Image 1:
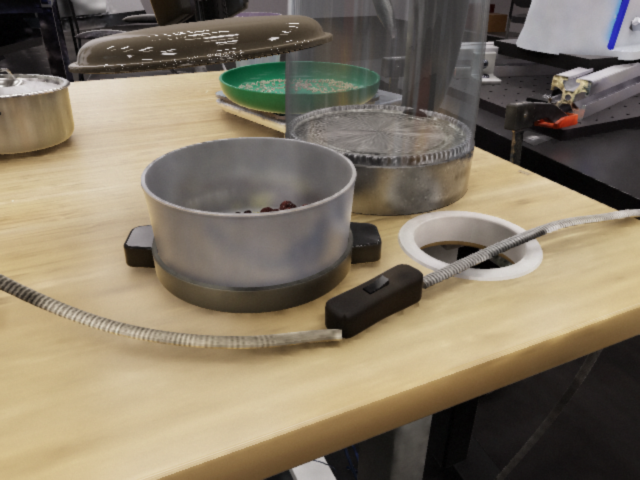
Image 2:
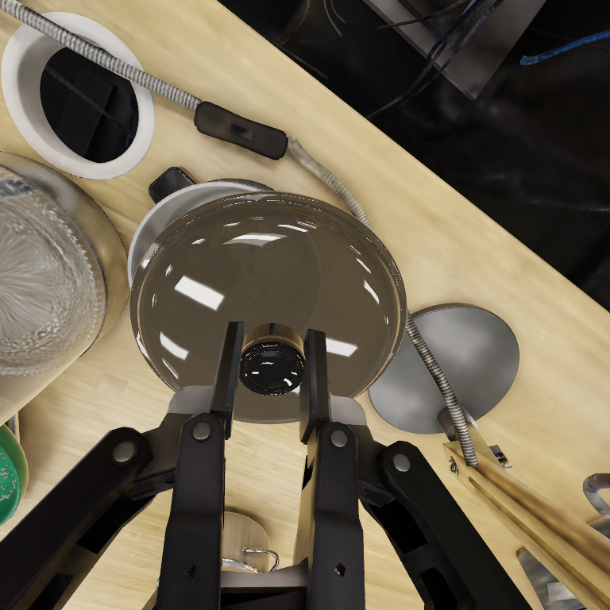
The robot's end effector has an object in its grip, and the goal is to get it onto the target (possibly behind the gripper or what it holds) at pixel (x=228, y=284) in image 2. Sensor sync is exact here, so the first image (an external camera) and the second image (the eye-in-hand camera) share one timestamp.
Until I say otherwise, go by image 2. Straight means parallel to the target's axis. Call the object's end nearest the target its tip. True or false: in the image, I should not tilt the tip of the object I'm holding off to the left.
True
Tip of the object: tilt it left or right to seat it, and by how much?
Right by 2.1°
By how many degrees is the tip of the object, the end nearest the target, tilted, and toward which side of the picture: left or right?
2.1° to the left
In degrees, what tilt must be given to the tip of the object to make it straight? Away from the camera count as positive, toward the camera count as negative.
+6.9°
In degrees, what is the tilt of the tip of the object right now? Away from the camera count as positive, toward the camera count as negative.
-6.9°
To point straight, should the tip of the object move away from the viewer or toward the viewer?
away
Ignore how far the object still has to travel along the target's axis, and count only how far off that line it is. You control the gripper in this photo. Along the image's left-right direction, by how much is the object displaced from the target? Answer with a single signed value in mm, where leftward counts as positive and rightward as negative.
-28.4 mm
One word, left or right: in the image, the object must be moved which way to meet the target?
left
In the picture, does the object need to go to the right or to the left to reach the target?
It needs to go to the left.
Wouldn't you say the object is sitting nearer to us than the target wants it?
Yes
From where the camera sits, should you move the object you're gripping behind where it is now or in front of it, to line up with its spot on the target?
Behind
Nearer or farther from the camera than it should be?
nearer
